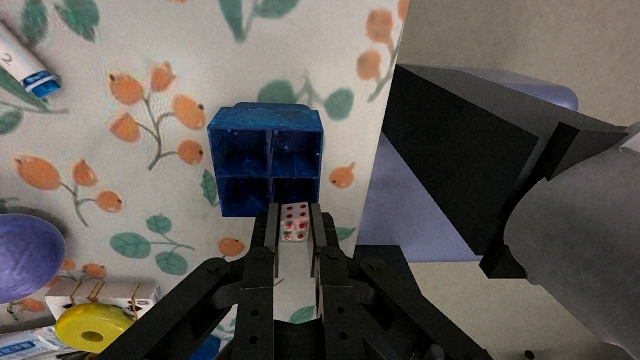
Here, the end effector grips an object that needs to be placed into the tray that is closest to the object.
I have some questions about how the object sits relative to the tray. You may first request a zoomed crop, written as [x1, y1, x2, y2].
[260, 150, 360, 250]
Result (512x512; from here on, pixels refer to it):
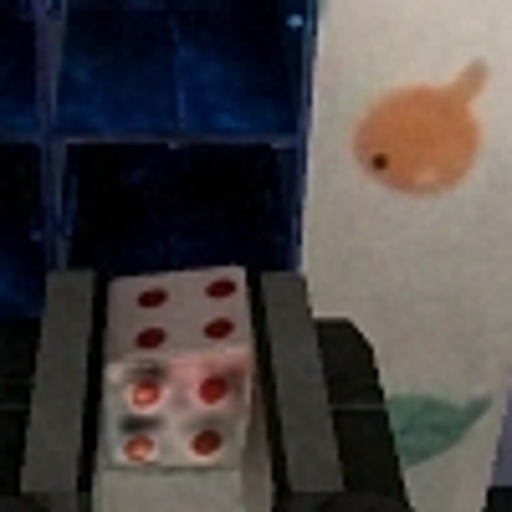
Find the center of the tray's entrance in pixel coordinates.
(173, 244)
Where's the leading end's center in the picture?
(176, 318)
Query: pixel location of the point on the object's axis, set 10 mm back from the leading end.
(178, 374)
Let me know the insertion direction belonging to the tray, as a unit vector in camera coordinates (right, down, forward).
[-0.09, -0.52, 0.85]
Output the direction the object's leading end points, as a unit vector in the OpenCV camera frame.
[-0.10, -0.53, 0.84]
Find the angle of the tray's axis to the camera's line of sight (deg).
35°
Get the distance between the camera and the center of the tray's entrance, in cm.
17.7 cm
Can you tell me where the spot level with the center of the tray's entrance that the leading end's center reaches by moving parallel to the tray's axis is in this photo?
(175, 259)
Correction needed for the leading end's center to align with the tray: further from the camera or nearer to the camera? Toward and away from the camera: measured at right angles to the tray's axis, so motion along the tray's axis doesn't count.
Nearer
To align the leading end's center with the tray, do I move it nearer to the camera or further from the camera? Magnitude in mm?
Nearer, 2.2 mm
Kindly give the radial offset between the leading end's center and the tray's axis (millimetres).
2.2 mm
